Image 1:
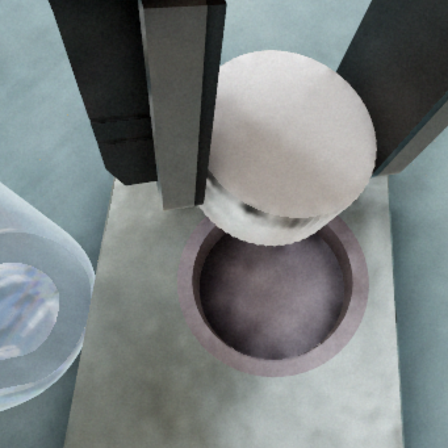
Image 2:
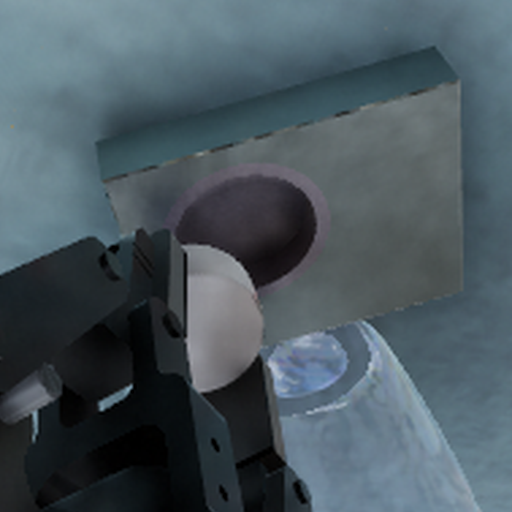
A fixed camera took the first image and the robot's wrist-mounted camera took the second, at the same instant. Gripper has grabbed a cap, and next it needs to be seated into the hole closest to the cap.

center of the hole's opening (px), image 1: (270, 276)
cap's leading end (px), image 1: (264, 172)
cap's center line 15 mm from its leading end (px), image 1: (287, 130)
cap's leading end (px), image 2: (188, 302)
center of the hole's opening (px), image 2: (246, 236)
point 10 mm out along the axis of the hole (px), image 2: (254, 261)
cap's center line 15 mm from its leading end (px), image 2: (195, 334)
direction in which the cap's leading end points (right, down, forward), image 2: [-0.14, -0.46, 0.87]
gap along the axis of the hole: 15.3 mm
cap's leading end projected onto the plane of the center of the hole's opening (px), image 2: (179, 262)
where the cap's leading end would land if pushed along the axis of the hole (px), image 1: (264, 203)
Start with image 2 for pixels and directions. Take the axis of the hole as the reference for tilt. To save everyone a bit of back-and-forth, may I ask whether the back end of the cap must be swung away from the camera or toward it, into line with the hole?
Away
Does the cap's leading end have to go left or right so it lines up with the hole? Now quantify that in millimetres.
right, 18.0 mm
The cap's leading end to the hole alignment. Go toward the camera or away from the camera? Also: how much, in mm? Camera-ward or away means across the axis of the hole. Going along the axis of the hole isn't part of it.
toward, 2.2 mm
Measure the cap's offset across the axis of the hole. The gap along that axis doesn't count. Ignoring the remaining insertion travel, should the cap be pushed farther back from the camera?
No.
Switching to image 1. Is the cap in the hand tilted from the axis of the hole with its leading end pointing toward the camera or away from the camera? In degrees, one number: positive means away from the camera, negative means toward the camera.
1.4
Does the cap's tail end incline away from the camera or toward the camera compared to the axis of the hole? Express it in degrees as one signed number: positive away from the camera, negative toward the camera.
-1.4
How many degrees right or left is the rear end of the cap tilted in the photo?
14.7° right.
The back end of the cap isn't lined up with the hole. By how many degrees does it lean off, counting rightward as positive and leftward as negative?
+14.7°
